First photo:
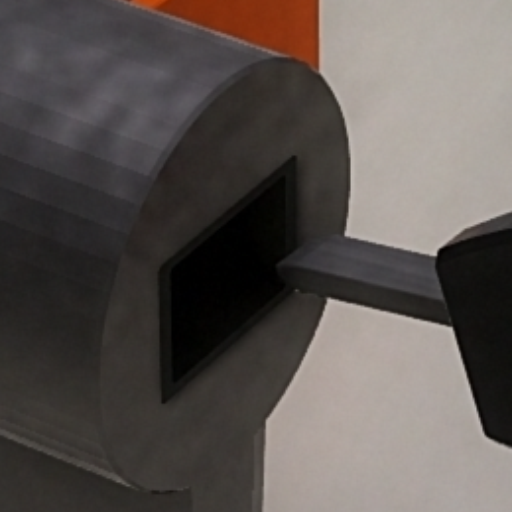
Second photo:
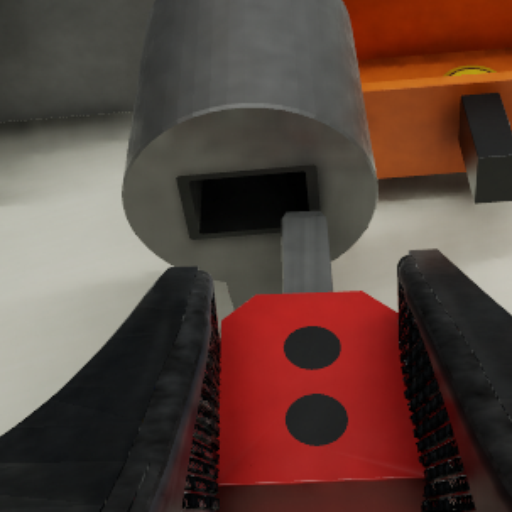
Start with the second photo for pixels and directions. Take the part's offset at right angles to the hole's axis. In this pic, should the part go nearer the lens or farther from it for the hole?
Nearer
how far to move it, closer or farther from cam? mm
closer, 1 mm
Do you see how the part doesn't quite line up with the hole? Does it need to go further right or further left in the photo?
It needs to go further left.
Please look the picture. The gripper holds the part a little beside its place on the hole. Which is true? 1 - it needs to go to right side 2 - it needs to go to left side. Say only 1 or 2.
2
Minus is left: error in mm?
9 mm
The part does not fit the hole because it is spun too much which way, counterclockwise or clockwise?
clockwise
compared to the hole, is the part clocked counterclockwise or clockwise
clockwise
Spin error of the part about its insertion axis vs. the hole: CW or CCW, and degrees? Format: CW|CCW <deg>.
CW 3.1
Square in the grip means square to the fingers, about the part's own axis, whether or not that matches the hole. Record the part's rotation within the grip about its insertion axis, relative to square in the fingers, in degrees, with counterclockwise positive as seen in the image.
-1.7°
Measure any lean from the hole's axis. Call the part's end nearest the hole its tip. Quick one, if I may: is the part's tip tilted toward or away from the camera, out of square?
Away
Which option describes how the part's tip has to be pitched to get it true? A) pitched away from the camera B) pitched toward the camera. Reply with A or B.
B
